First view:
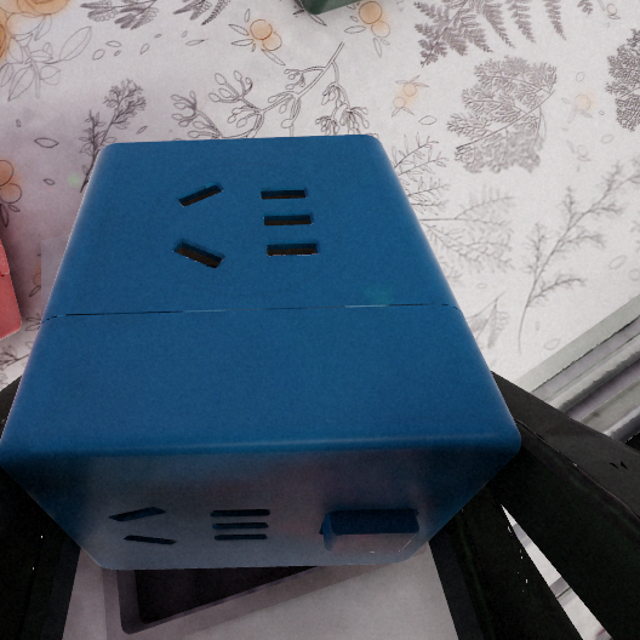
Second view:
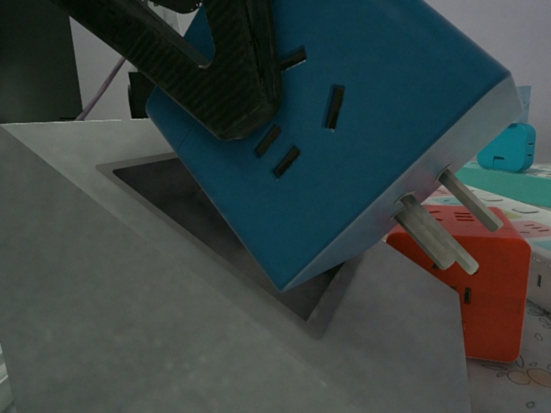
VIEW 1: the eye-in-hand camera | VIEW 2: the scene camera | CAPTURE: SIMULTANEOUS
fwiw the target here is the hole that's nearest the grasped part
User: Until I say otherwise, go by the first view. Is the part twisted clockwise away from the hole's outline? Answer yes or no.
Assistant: Yes
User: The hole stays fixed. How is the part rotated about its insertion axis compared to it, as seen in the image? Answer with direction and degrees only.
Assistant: clockwise 13 degrees
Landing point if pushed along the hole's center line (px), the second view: [253, 215]
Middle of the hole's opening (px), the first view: [233, 429]
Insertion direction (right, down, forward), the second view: [-0.48, 0.79, 0.39]
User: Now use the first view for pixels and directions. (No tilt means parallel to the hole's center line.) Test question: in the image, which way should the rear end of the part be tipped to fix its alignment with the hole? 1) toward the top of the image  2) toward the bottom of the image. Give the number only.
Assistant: 2
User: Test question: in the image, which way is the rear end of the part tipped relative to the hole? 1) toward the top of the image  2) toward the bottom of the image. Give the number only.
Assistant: 1
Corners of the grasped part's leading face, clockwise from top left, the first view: [145, 314], [340, 308], [401, 565], [108, 572]
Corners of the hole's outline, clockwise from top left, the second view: [108, 170], [227, 148], [360, 241], [311, 325]
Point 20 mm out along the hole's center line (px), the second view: [289, 158]
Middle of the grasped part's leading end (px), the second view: [268, 190]
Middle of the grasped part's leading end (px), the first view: [247, 414]
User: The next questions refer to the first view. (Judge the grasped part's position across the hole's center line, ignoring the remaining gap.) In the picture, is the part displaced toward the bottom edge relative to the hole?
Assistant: No
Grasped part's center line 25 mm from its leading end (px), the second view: [323, 126]
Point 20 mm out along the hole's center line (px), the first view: [231, 408]
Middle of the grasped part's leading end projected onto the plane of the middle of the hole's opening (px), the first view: [247, 423]
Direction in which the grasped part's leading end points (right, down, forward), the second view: [-0.59, 0.67, 0.46]
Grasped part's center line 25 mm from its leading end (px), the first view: [246, 359]
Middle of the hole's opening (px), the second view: [258, 212]
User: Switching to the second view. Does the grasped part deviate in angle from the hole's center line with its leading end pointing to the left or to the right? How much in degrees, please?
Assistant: 9 degrees left
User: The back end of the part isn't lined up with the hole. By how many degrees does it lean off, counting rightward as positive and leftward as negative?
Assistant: +9°
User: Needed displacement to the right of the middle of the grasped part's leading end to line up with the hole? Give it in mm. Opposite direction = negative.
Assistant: 0.5
